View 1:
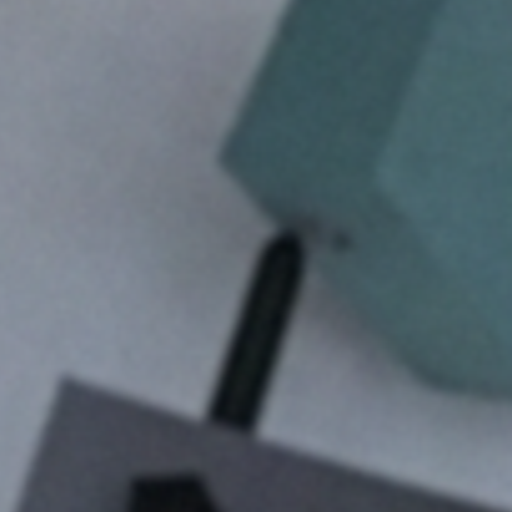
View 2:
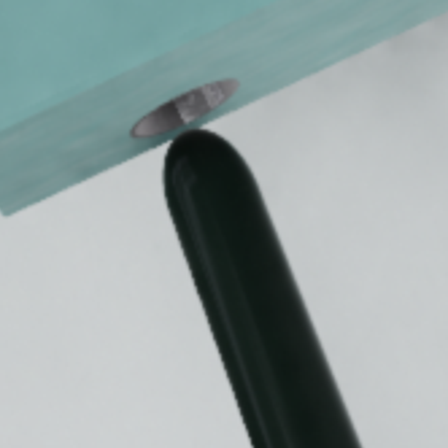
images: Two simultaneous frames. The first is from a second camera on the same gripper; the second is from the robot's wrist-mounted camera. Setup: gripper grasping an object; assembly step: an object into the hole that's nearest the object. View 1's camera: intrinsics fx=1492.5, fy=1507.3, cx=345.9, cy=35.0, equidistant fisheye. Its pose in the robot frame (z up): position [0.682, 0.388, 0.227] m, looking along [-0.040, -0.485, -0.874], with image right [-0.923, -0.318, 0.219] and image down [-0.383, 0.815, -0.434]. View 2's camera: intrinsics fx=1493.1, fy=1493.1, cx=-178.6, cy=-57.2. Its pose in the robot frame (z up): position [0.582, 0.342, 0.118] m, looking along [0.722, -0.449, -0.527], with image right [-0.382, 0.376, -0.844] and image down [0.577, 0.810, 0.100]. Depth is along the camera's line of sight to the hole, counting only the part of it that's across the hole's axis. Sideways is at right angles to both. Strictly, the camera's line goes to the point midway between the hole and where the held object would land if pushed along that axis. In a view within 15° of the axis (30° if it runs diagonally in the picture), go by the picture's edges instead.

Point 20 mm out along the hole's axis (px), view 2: (308, 340)
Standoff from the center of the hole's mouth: 1 mm

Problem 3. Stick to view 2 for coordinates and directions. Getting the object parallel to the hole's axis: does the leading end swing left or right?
Left

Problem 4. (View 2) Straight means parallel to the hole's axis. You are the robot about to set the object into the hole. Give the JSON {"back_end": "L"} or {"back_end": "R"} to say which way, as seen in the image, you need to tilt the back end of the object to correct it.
{"back_end": "R"}

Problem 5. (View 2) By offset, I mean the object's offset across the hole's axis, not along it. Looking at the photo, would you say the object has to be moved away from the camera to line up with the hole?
No
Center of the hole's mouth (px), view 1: (322, 234)
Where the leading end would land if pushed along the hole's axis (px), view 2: (184, 125)
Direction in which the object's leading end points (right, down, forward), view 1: [0.23, -0.71, 0.67]
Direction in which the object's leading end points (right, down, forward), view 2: [-0.19, -0.79, 0.58]
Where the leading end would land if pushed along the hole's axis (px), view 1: (292, 229)

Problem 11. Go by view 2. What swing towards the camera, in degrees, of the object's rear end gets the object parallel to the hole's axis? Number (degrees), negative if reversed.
-12

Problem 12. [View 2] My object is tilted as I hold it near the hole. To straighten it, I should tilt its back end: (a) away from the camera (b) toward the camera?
a
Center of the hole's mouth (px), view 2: (184, 109)
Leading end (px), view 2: (188, 132)
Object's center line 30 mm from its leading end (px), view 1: (233, 413)
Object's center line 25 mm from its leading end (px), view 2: (298, 422)

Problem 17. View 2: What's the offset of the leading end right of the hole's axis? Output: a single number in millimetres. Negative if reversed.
-1

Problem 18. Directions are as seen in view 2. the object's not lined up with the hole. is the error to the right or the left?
to the left
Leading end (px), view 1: (291, 233)
